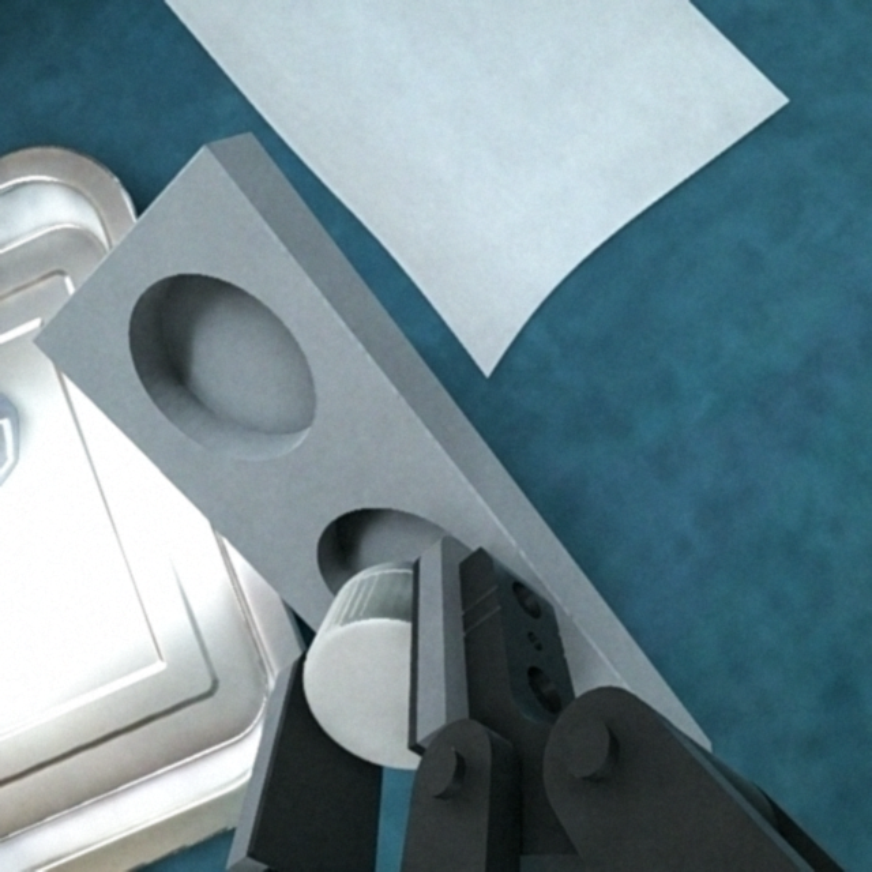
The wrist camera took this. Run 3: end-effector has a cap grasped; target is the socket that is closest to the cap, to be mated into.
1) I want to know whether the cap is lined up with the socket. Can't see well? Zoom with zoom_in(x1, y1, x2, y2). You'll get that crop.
zoom_in(240, 460, 630, 850)
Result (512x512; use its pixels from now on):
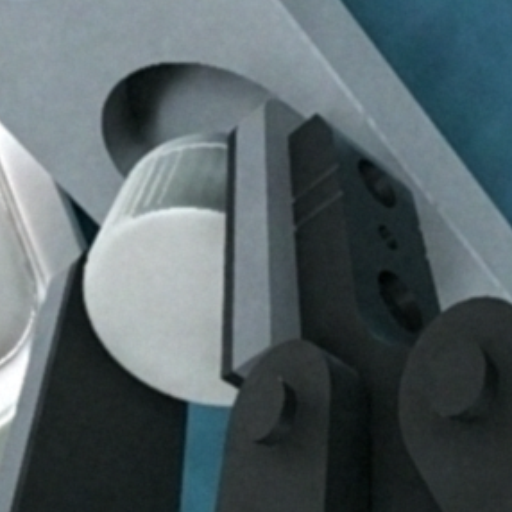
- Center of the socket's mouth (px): (210, 156)
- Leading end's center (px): (227, 230)
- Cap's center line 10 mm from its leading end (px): (212, 278)
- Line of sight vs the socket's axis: 50 deg
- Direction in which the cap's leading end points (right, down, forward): [0.17, -0.34, 0.93]
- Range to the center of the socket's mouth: 13.6 cm
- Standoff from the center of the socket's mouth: 15 mm
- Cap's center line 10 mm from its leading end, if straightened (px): (204, 289)
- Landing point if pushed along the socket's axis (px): (256, 157)
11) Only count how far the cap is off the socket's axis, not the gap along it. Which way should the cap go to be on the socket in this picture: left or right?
left
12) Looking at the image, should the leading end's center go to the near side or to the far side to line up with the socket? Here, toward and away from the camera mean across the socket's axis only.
Far side
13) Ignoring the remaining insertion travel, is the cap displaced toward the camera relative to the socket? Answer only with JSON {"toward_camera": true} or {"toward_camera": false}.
{"toward_camera": true}
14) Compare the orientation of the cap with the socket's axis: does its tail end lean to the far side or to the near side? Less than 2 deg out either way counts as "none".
Near side
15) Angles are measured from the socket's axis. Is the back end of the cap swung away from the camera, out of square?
No
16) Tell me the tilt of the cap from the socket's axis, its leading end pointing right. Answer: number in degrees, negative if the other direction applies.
-2
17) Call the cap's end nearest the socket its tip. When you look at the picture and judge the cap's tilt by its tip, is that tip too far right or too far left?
The tip is too far left.
